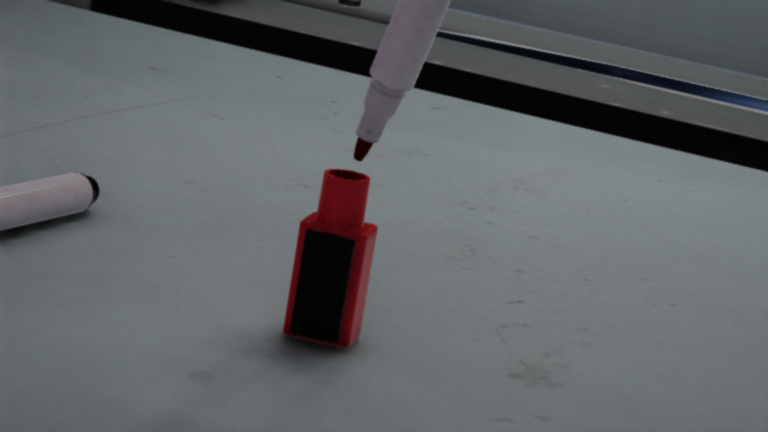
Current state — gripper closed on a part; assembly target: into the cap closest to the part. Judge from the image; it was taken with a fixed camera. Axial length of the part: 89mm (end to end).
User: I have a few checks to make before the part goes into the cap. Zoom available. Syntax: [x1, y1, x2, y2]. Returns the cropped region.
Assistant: [250, 20, 440, 210]
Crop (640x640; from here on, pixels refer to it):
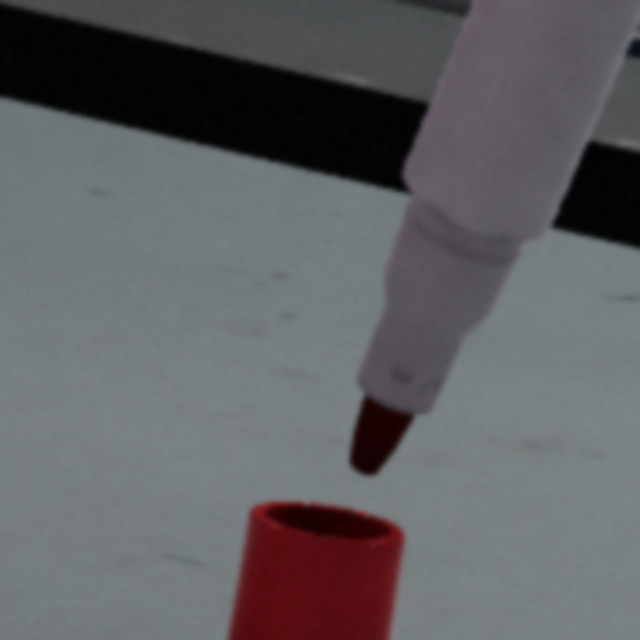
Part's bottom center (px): [362, 470]
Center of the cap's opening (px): [327, 521]
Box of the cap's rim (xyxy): [265, 504, 390, 539]
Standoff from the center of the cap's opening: 2.4 mm
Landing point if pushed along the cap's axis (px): [355, 510]
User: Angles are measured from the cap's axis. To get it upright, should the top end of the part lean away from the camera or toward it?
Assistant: away
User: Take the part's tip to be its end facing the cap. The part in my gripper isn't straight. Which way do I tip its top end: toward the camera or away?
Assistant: Away from the camera.
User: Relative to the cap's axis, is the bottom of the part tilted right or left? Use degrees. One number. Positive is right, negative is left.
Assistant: -12
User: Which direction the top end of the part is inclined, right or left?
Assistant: It is inclined to the right.
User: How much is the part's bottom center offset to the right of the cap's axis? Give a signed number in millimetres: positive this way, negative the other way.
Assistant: 1.5
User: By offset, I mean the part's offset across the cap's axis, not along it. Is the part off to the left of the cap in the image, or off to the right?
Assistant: It's off to the right.
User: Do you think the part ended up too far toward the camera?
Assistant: No
